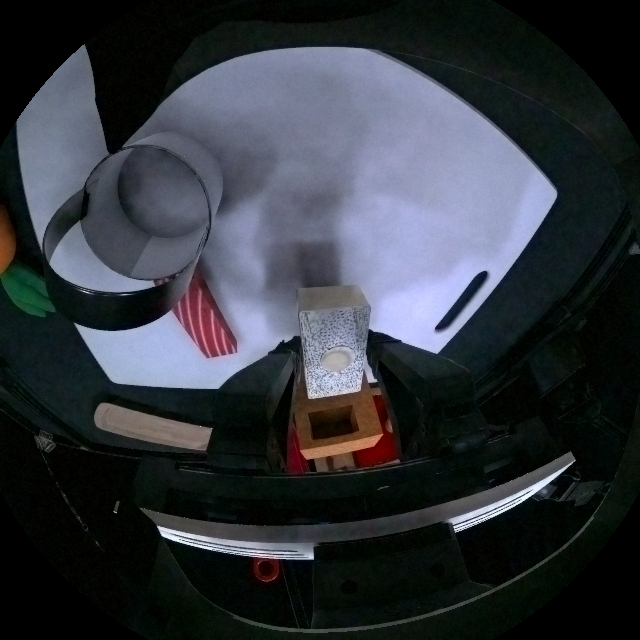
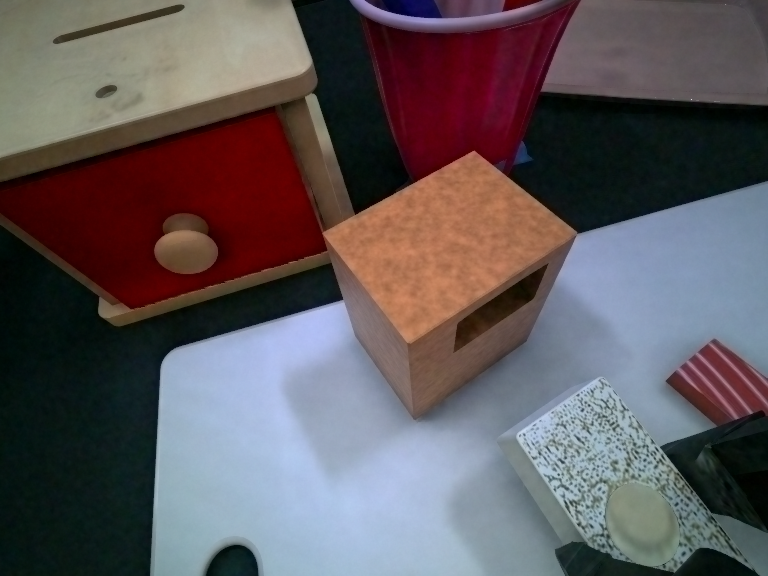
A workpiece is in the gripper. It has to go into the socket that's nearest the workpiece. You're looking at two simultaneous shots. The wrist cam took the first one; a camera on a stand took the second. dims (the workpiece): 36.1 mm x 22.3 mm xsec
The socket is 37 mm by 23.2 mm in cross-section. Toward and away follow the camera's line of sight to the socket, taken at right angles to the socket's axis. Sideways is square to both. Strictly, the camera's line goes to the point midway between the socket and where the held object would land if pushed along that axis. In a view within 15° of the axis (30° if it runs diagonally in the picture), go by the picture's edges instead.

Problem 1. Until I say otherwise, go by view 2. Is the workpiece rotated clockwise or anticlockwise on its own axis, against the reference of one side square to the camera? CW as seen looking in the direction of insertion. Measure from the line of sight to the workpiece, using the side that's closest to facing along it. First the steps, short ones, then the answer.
Across its leading end, its midline runs from (503, 437) to (586, 380)
Square to the camera, that would run from (500, 436) to (593, 378)
So it's rolled about 23° clockwise
So: Clockwise
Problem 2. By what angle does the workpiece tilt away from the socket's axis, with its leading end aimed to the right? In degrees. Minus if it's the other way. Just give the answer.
7
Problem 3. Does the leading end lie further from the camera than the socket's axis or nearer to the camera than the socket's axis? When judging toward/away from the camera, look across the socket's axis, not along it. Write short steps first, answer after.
View 2: leading end at (546, 408), socket at (499, 309)
View 1: leading end at (331, 383), socket at (333, 422)
Let g be the gap along the axis, d the offset away from view 2's camera, and s the offset to the right in view 2
s ≈ -10.9 mm
In view 2 it looks 34.0 mm out along the axis: 0.96 g + 0.29 d + 0.01 s = 34.0
In view 1 it looks 27.7 mm out along the axis: 0.28 g + 0.79 d - 0.54 s = 27.7
Solving: g = 30.4 mm, d = 16.8 mm
So: Further
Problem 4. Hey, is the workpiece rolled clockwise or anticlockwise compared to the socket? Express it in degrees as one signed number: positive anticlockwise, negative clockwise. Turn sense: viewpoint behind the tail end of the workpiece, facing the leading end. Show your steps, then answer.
Across its leading end, its midline runs from (503, 437) to (586, 380)
Matched to the socket, that would run from (503, 437) to (587, 380)
So it's rolled about 1° clockwise
So: -1
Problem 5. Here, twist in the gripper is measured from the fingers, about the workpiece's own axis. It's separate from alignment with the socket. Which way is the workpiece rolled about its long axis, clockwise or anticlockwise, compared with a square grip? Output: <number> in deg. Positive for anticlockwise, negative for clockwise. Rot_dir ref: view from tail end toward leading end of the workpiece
6
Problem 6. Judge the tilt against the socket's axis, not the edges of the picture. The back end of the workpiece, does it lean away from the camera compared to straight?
Yes
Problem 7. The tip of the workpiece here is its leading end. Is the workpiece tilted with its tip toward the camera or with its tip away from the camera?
It's tilted 9° with its tip toward the camera.
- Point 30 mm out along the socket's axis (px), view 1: (332, 410)
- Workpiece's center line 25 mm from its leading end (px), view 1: (331, 359)
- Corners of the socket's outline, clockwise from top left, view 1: (307, 413), (352, 404), (359, 431), (311, 440)
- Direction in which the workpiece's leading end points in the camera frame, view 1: [0.03, 0.79, 0.62]
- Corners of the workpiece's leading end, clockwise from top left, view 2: (494, 439), (572, 385), (603, 373), (514, 435)
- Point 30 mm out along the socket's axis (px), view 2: (569, 380)
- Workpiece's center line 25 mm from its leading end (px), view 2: (597, 478)
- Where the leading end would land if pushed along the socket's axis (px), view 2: (485, 339)
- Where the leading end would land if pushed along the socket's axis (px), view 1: (332, 399)
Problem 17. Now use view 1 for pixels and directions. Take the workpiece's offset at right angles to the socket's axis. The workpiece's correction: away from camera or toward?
Toward the camera.
